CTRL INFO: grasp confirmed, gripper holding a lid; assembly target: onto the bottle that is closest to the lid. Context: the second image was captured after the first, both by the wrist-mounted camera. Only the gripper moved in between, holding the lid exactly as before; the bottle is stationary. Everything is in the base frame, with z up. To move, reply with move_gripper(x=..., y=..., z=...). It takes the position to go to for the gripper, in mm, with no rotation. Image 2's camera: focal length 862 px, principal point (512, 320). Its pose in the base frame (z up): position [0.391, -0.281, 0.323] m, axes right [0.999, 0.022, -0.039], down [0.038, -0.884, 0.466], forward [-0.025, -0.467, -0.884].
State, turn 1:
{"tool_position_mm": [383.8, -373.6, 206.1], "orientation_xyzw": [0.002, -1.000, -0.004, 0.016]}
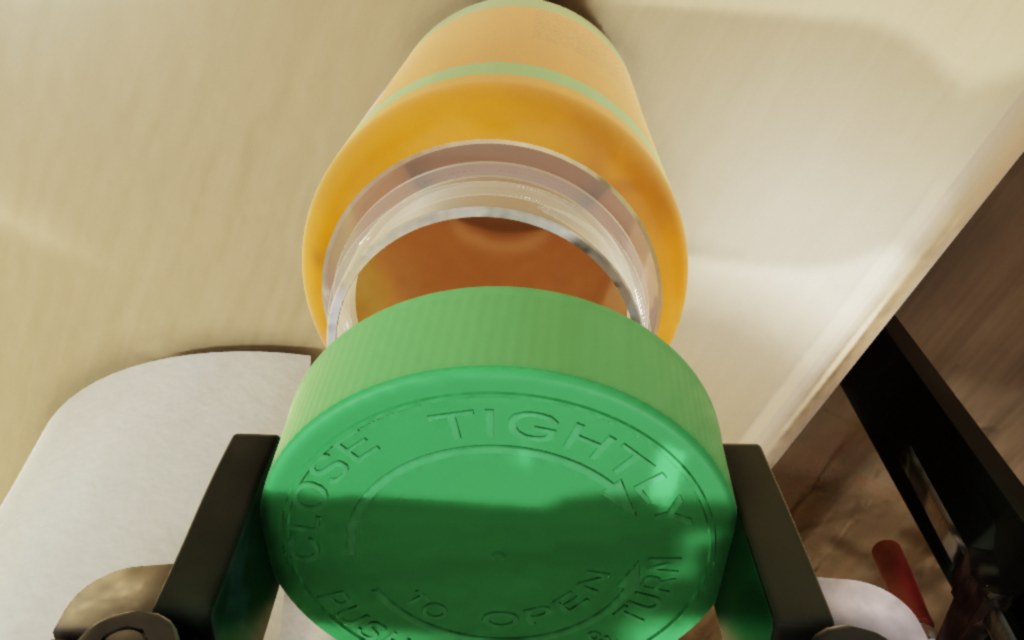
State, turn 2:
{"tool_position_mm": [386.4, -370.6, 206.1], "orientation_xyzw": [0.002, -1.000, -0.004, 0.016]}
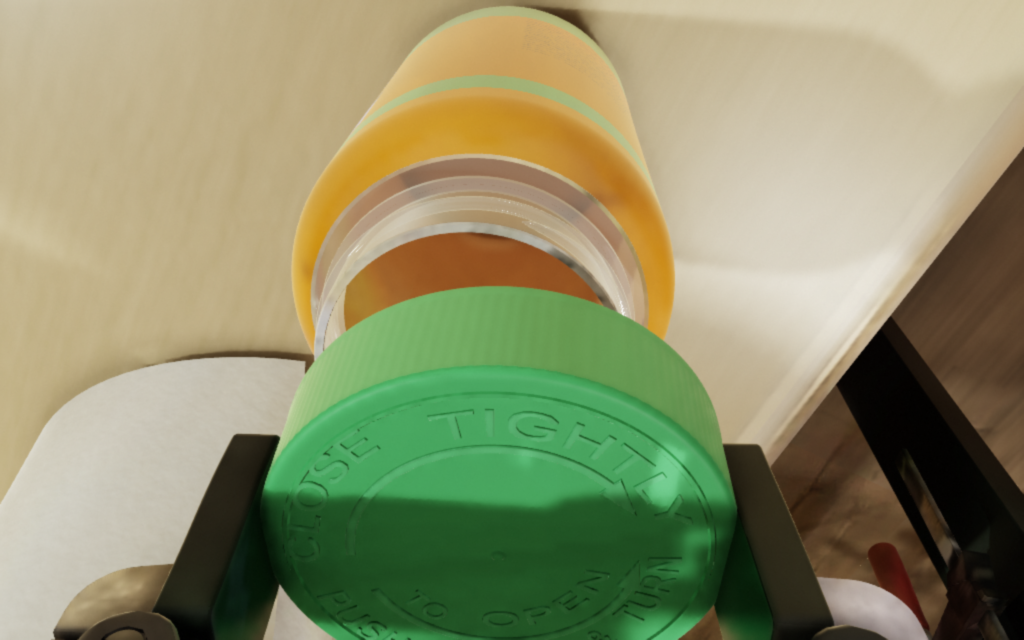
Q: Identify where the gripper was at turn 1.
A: [383.8, -373.6, 206.1]

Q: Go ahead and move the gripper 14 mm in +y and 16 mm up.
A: move_gripper(x=386.4, y=-356.6, z=222.1)
